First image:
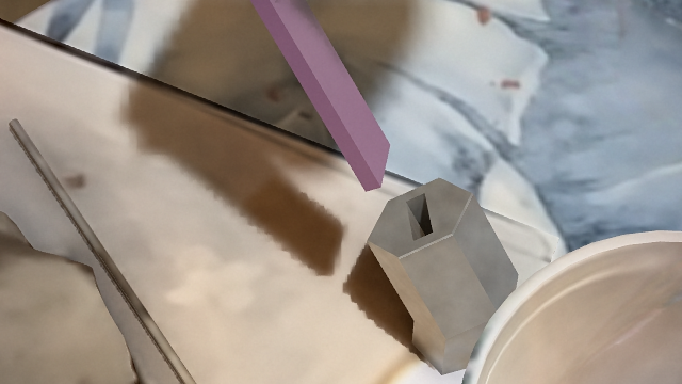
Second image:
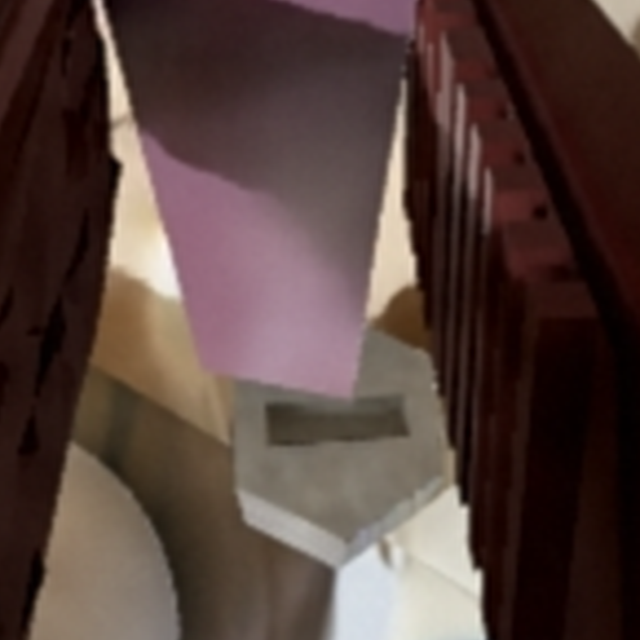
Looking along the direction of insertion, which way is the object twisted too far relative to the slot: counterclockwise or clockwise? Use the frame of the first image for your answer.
clockwise
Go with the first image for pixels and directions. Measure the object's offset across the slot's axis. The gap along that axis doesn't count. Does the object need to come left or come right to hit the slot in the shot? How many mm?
Right, 3.2 mm
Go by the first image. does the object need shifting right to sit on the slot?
yes
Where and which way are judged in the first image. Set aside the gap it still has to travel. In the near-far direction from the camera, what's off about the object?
It's too near the camera.
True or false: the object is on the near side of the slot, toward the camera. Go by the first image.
True
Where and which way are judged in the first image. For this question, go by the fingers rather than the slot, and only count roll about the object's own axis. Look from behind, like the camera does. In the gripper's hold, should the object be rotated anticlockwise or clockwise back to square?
It should be rotated anticlockwise by 13 degrees.
